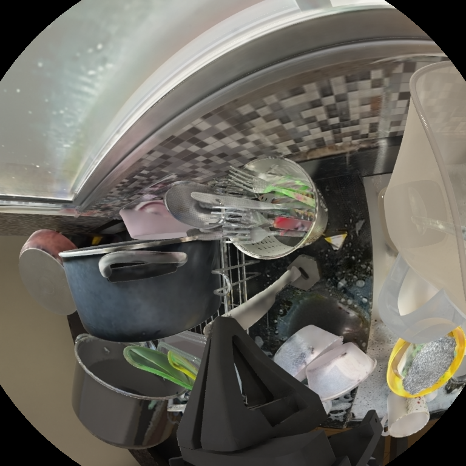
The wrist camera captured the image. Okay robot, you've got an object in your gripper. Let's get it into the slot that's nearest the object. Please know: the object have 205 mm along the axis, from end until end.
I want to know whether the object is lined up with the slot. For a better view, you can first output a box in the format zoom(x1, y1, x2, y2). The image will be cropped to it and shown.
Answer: zoom(260, 210, 360, 310)
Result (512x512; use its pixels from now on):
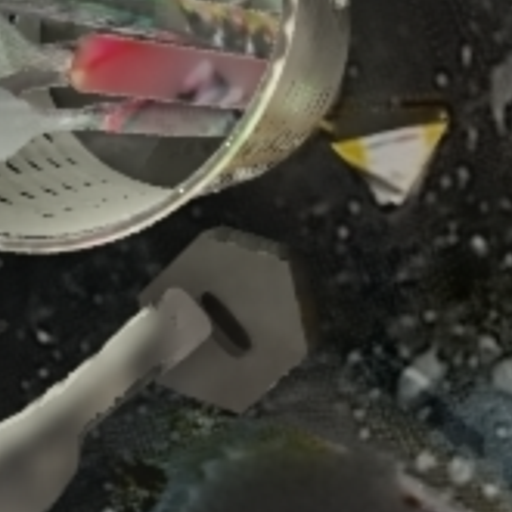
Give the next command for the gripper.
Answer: Swing the object's tail end 3° toward the top of the picture, pivoting on its leading end. Shift the object 6 mm right and 7 mm toward the bottom of the picture. Then push it straight in.
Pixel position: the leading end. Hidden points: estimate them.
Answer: (195, 306)
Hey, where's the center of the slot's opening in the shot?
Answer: (221, 325)
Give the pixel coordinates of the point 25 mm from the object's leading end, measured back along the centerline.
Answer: (174, 325)
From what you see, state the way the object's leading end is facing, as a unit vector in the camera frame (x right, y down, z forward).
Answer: [0.53, -0.03, 0.85]
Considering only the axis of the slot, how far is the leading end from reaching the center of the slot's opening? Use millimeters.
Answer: Unclear from this far: roughly 0 to 29 mm. A closer look would help.
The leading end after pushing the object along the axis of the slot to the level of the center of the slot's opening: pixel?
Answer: (203, 300)
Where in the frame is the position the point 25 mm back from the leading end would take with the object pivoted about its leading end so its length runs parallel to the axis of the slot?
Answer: (171, 321)
